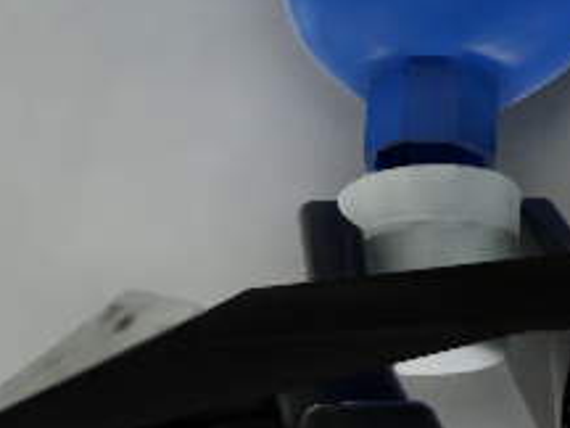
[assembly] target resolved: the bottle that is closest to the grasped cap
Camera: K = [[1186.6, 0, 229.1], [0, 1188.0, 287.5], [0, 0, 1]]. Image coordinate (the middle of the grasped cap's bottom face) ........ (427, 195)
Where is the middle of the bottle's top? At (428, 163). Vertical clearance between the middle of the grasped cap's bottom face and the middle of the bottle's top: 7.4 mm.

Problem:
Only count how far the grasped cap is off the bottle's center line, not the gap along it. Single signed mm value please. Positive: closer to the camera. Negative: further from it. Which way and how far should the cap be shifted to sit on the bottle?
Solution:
-6.5
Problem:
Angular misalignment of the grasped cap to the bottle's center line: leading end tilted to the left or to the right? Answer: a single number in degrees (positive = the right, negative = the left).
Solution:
-6
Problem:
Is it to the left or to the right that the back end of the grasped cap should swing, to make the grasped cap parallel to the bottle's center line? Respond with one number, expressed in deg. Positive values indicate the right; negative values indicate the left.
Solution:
-6
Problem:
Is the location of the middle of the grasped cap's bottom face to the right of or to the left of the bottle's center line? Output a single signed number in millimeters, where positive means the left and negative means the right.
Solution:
-0.2
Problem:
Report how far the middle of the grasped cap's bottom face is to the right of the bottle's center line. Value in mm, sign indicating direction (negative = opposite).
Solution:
0.2
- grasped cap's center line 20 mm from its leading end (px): (435, 335)
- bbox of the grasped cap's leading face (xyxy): [337, 161, 519, 225]
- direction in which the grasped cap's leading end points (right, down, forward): [-0.01, -0.96, 0.27]
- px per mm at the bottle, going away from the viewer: 2.6
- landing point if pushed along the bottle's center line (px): (430, 146)
